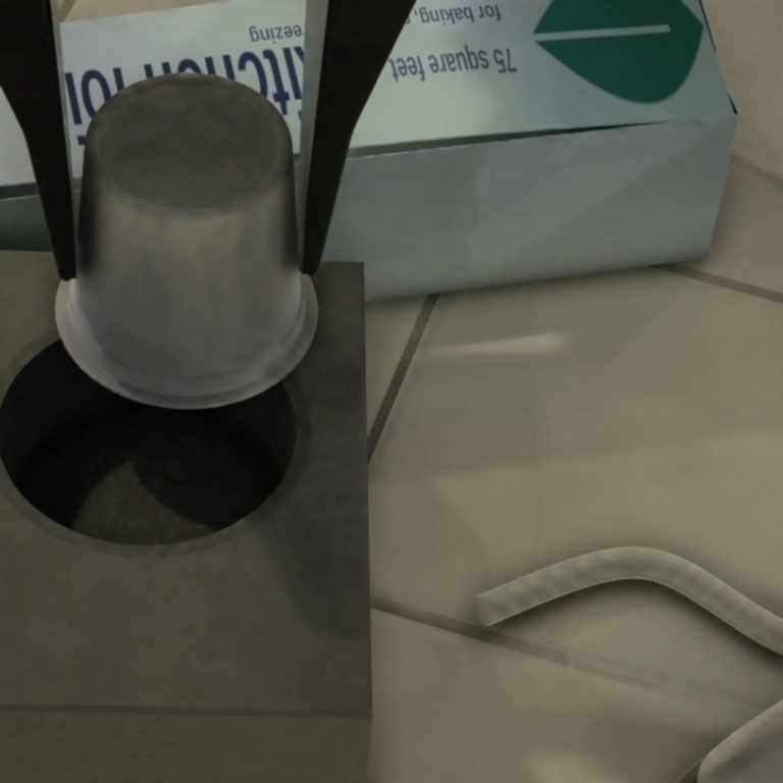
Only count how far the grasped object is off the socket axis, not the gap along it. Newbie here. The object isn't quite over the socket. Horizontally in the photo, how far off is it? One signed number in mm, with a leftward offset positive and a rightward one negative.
-8 mm

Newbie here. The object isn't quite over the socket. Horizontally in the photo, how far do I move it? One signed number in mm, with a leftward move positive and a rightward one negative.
+8 mm

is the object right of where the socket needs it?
yes

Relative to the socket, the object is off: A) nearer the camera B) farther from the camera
B
